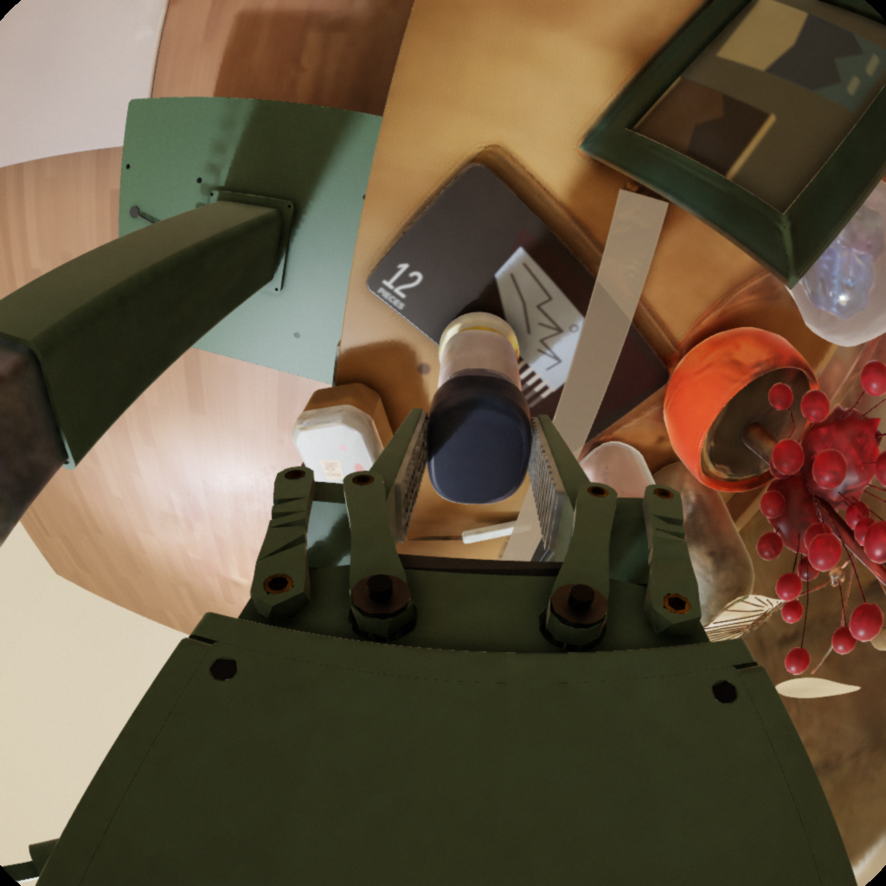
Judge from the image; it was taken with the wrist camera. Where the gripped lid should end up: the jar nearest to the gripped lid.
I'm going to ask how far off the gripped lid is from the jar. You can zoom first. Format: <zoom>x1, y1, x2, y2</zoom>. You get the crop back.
<zoom>380, 240, 620, 480</zoom>
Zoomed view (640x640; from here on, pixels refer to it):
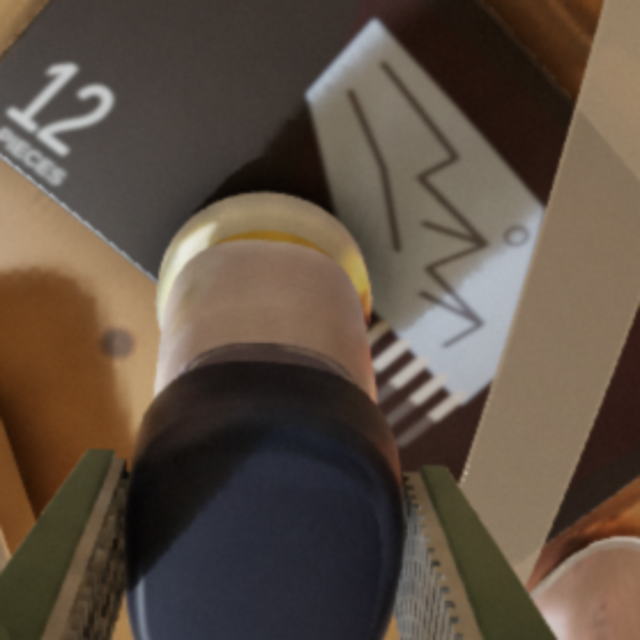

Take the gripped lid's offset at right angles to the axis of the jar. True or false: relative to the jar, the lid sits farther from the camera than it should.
False

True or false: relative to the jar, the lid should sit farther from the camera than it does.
True
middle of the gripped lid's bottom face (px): [264, 516]
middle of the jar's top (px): [264, 470]
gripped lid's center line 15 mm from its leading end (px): [263, 574]
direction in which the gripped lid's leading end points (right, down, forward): [0.07, -0.63, 0.77]
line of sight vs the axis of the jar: 35 degrees
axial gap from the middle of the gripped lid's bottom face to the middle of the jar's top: 0.0198 m
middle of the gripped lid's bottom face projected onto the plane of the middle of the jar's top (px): [263, 451]
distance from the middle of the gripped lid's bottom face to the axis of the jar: 0.0042 m
